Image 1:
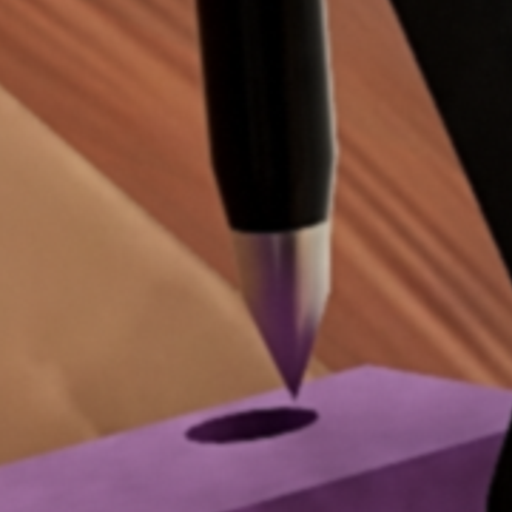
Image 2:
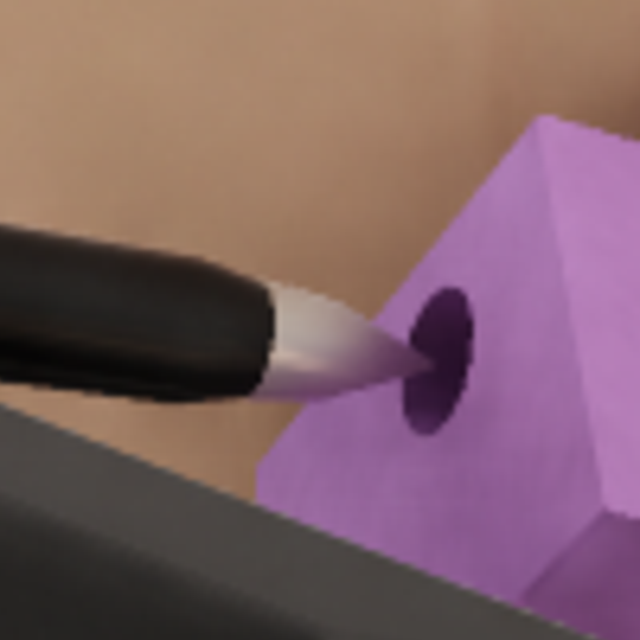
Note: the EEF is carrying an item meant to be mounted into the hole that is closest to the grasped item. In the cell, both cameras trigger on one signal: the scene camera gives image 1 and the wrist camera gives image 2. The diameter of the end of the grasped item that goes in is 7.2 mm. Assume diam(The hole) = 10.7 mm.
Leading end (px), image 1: (295, 402)
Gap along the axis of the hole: 1.6 mm
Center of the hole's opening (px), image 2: (436, 360)
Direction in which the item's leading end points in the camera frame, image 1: [0.13, 0.96, 0.26]
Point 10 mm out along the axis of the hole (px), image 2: (311, 330)
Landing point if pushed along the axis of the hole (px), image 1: (298, 421)
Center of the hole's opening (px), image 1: (251, 425)
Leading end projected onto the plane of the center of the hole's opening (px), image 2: (458, 370)
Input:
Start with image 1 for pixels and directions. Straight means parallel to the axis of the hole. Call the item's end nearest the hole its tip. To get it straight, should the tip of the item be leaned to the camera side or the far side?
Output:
Lean it 5° to the camera side.
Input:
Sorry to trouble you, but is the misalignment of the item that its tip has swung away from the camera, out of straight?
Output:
Yes
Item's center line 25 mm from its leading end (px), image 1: (267, 95)
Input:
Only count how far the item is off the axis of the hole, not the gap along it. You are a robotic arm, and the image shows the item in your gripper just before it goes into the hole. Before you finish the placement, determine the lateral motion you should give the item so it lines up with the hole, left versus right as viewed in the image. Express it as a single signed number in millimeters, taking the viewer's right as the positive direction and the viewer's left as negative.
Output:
-3.7 mm
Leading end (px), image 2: (438, 366)
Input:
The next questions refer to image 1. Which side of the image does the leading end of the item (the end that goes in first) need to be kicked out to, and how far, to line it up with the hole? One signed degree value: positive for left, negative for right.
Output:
-4°
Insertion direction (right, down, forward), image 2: [0.88, 0.31, 0.35]
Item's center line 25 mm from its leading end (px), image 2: (111, 318)
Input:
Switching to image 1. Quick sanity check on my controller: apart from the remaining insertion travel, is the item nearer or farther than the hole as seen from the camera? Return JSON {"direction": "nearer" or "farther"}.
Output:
{"direction": "nearer"}
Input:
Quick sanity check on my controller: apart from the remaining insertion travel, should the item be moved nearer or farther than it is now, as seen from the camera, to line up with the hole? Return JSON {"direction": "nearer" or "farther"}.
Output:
{"direction": "farther"}
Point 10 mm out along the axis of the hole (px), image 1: (232, 304)
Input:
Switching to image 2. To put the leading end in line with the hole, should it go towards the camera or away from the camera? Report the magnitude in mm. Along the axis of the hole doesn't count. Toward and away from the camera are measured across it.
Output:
Away, 3.8 mm
